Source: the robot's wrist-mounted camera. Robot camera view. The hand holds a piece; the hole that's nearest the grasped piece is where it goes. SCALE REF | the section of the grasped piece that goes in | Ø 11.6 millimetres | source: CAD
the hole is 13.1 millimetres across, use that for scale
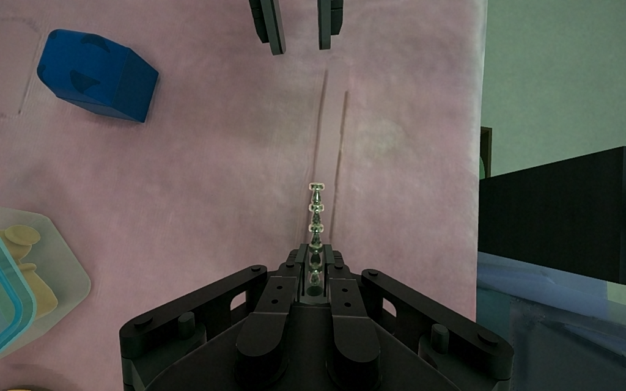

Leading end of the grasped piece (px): (314, 284)
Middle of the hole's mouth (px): (314, 290)
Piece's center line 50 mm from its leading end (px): (316, 223)
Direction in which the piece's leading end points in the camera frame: [-0.02, 0.99, 0.10]
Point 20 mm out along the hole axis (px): (312, 266)
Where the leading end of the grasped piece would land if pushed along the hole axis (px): (314, 286)

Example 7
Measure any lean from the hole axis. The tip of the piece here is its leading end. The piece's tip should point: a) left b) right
b

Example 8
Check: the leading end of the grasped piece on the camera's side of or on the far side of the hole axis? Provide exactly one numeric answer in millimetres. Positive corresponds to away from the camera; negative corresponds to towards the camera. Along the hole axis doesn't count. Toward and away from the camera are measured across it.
5

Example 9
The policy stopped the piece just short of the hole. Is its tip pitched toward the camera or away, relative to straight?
Its tip is pitched toward the camera.
